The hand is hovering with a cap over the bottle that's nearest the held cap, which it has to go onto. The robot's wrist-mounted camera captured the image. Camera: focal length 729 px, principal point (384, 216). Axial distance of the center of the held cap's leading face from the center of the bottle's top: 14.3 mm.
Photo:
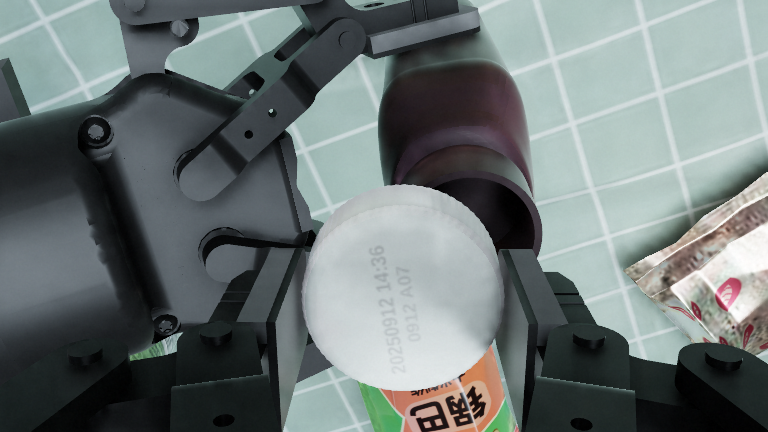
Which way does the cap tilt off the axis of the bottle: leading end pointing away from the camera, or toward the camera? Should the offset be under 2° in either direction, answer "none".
Away
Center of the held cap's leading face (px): (403, 274)
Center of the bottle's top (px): (468, 238)
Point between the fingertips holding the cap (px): (400, 300)
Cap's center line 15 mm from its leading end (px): (402, 305)
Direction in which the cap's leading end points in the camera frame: [0.03, -0.33, 0.94]
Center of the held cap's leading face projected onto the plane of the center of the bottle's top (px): (402, 244)
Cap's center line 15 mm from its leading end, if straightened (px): (403, 311)
